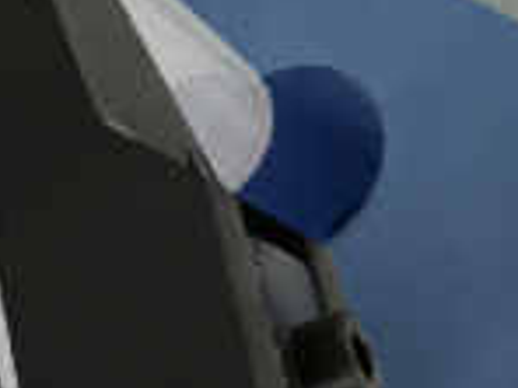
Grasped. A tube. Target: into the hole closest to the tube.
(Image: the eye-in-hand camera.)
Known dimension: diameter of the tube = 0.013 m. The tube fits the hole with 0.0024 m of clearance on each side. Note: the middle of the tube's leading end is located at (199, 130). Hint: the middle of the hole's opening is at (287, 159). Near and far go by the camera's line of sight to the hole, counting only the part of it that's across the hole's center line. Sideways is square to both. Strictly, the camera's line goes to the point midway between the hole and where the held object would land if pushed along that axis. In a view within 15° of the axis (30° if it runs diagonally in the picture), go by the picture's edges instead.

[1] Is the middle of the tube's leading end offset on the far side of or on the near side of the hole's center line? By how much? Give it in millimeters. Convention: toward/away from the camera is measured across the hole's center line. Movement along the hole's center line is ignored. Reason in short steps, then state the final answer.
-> Leading end at (199, 130), hole at (287, 159)
Gap along the axis ≈ 11.6 mm
Pushed straight in, it lands at (261, 190)
Its miss has a component of 2.7 px to the near side
Scale that way ≈ 9.69 px/mm
Offset = 2.7 / 9.69 = 0.3 mm
So: 0.3 mm to the near side
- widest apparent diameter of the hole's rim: 210 px
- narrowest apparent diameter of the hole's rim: 169 px
